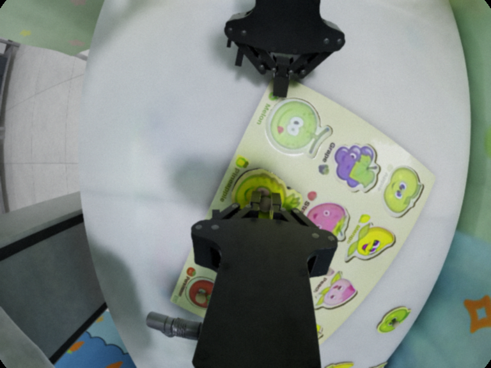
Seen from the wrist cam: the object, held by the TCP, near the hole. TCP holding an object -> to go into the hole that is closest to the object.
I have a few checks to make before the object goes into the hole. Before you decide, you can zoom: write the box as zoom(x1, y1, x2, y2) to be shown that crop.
zoom(200, 130, 330, 260)
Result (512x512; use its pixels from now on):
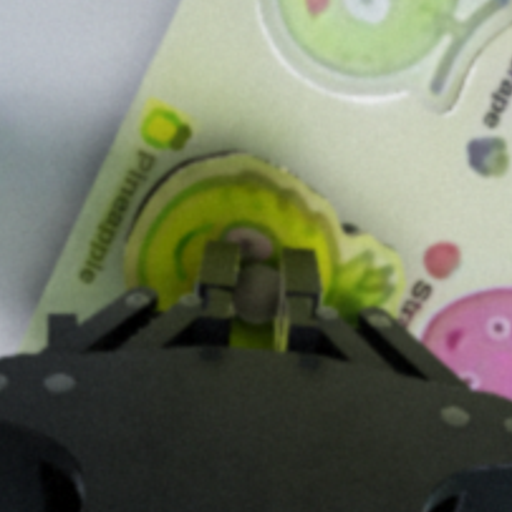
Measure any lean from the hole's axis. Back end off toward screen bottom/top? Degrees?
Toward screen bottom, 4°
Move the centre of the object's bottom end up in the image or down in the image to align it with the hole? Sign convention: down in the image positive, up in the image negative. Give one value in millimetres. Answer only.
1
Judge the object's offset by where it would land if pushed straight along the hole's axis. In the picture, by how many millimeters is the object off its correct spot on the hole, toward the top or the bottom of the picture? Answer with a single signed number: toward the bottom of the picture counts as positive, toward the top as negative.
-1 mm
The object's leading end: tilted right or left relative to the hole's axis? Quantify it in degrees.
0°
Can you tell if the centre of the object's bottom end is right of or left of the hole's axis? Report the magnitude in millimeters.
right, 2 mm
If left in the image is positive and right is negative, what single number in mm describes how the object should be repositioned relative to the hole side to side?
+2 mm
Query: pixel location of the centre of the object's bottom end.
x=264, y=278
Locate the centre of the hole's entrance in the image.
x=254, y=270
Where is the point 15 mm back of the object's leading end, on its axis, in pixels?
x=264, y=300
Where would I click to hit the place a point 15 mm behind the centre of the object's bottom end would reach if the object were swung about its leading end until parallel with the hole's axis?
x=264, y=295
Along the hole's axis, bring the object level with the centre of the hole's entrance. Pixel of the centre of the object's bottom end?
x=263, y=265
